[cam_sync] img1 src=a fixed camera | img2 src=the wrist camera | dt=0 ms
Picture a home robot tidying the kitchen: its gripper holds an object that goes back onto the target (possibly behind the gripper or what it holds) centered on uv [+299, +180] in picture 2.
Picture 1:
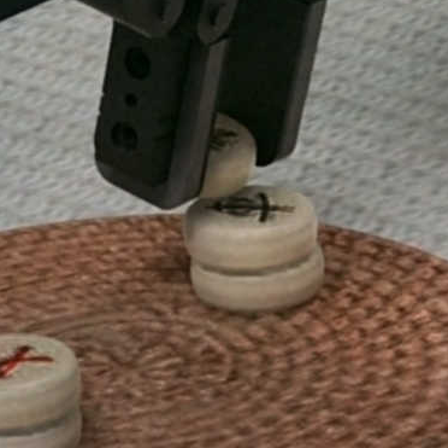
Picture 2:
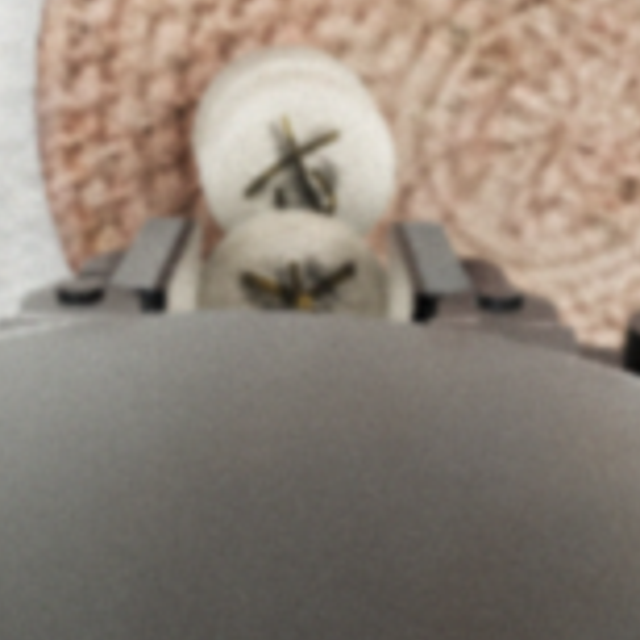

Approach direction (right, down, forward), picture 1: [0.05, 0.94, 0.35]
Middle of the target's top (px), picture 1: (248, 207)
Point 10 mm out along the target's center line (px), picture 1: (246, 159)
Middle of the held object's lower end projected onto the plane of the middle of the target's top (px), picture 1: (187, 190)
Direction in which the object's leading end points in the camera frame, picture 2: [-0.04, -0.29, 0.96]
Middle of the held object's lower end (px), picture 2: (293, 301)
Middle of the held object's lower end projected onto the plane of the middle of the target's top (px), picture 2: (291, 286)
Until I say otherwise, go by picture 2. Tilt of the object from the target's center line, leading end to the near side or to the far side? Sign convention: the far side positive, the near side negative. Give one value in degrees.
+14
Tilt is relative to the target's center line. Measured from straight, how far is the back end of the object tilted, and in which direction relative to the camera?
14°, toward the camera
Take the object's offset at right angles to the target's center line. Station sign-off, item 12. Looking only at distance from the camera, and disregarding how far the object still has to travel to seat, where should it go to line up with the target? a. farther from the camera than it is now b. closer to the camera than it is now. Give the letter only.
b
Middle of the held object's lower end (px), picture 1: (185, 170)
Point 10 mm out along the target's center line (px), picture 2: (304, 214)
